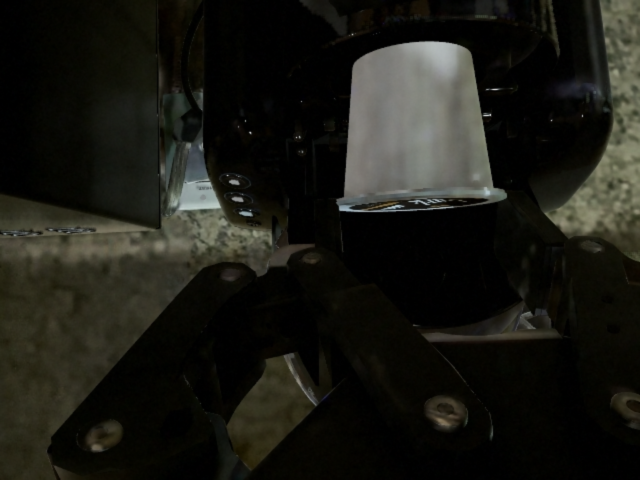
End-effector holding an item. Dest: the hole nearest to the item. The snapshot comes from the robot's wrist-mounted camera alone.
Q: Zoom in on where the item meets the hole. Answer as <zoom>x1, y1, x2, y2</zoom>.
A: <zoom>220, 0, 550, 330</zoom>
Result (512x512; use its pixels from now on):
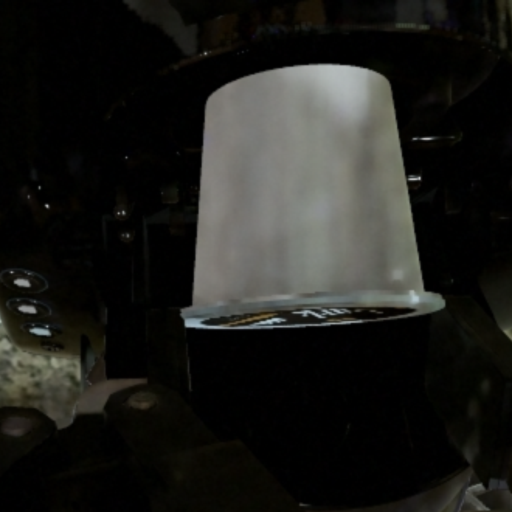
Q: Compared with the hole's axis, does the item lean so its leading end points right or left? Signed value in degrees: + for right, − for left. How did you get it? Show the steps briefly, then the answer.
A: Leading end at (296, 99)
30 mm back along its center line: (303, 251)
If it were straight, that would be at (305, 249)
The difference has a component of 2.4 px left
At about 5.19 px/mm, that's 2.4 / 5.19 = 0.5 mm
Its rear end leans asin(0.5 / 30) = 1° that way, so its leading end points right
=> 1
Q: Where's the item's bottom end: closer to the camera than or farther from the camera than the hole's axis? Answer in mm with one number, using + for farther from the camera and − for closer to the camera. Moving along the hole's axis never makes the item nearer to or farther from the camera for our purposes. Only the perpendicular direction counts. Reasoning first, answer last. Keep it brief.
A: Leading end at (296, 99), hole at (307, 129)
Gap along the axis ≈ 4.3 mm
Pushed straight in, it lands at (295, 78)
Its miss has a component of 51.2 px closer to the camera
Scale that way ≈ 1.74 px/mm
Offset = 51.2 / 1.74 = 29.4 mm
=> -29.4
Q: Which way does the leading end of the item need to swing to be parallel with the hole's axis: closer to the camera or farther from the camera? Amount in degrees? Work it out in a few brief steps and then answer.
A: If it were straight, the item would be seen about 69° from end-on
It's seen about 72° from end-on
Its rear end leans 72 - 69 = 3° farther from the camera, so its leading end points closer to the camera
=> Farther, 3°
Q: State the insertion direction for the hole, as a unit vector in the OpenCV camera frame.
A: [-0.05, -1.00, 0.07]
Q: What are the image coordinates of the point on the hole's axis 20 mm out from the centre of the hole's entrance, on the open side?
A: (312, 213)
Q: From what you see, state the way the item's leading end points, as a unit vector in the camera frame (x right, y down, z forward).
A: [-0.05, -1.00, 0.02]
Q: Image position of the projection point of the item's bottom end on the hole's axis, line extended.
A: (308, 147)
